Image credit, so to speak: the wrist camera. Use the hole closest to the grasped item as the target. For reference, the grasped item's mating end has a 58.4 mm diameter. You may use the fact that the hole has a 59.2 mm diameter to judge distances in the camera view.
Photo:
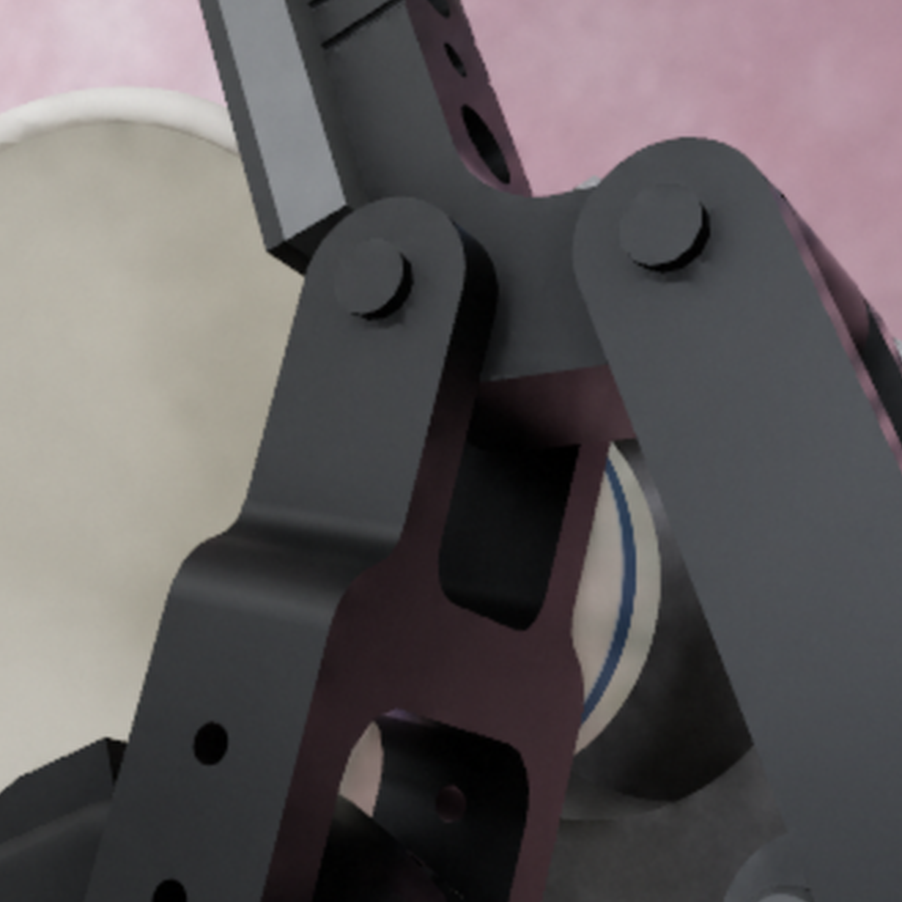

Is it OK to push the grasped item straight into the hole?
Not yet. Tilt the grasped item's tail end 2.4° down in the image, pivoting on its leading end. Shift the grasped item 2.4 mm up in the image and 13.4 mm toward the camera. Then push it straight in.
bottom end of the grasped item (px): (463,580)
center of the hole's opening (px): (571,572)
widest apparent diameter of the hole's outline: 484 px
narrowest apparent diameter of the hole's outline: 453 px
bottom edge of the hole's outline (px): (549,816)
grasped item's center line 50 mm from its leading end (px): (249,537)
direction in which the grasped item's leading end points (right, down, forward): [0.53, 0.18, 0.83]
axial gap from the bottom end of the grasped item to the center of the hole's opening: 2.4 mm
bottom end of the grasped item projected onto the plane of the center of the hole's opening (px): (471,580)
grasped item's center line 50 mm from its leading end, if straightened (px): (249,558)
